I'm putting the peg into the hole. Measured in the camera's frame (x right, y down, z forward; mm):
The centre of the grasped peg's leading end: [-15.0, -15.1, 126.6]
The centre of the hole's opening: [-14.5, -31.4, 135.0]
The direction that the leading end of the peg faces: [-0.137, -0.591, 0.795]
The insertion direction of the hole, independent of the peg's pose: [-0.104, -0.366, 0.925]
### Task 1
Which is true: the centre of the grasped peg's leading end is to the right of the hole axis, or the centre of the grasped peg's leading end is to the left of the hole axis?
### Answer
left
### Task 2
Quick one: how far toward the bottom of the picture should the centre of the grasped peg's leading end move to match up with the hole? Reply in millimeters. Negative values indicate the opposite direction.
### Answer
-12.1
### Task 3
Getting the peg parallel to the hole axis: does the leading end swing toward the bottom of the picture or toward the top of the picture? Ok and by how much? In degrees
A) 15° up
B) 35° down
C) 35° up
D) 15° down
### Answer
D
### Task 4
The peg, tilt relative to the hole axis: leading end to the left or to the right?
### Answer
left
